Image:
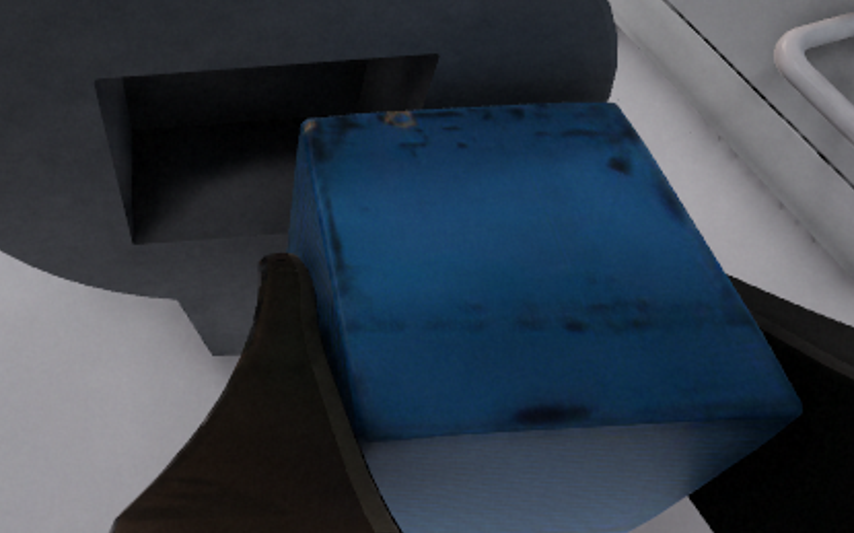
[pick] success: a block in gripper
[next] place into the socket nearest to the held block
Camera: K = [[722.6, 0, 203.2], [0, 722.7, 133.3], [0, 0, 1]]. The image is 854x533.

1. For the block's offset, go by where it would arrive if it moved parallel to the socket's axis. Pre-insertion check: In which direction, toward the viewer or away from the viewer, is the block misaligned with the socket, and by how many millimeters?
Away from the viewer, 14.1 mm
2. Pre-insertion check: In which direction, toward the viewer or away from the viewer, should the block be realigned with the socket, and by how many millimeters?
Toward the viewer, 14.1 mm
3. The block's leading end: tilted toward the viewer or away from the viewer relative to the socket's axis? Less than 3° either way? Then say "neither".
away
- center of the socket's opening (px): (262,164)
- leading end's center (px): (427,202)
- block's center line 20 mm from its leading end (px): (459,300)
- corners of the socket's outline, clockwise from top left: (92,79), (440,53), (384,225), (132,245)
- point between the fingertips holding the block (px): (446,290)
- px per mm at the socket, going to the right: 5.6
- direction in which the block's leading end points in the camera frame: [-0.05, -0.73, 0.68]
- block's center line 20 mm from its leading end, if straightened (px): (458,306)
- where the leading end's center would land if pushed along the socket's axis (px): (419,175)
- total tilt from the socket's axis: 6°
